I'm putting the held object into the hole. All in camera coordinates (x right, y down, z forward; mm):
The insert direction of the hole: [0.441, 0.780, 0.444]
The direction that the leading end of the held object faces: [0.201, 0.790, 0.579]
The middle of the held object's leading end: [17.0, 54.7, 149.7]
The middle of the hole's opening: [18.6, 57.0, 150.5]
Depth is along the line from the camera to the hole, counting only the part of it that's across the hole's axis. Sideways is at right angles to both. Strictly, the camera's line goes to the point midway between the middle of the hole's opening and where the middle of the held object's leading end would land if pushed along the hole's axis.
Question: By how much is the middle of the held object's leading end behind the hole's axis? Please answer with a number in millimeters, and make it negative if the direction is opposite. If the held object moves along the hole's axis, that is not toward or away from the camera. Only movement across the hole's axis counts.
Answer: 0.6

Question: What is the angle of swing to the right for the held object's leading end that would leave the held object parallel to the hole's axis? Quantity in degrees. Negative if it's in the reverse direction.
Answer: 11

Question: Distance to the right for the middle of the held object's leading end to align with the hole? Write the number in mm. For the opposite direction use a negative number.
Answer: 0.1

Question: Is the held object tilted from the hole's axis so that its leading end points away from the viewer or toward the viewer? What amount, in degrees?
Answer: away, 11°
